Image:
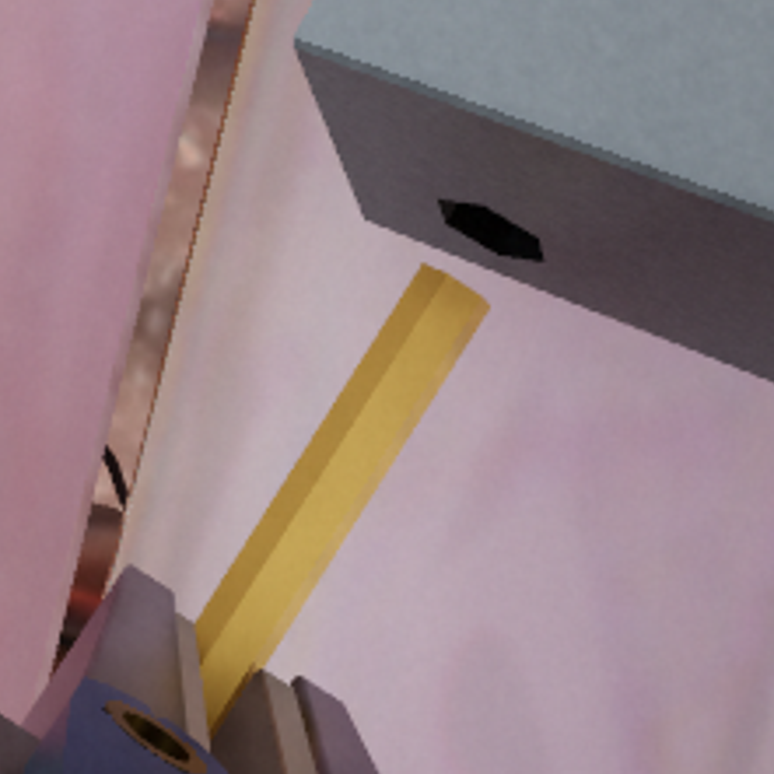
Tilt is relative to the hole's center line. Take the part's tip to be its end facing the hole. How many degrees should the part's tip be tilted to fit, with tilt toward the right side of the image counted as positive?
-5°

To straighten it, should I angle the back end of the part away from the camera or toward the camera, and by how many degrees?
Toward the camera, 11 degrees

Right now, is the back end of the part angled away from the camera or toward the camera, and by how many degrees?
Away from the camera, 11 degrees

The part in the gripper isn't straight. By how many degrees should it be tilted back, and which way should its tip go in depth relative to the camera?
11°, tip away from the camera

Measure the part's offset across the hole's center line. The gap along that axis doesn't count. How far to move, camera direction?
3 mm away from the camera.

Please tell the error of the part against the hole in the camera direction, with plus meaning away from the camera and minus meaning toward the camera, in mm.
-3 mm

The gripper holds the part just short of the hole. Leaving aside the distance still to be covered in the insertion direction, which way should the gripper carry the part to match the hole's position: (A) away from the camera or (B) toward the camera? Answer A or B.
A
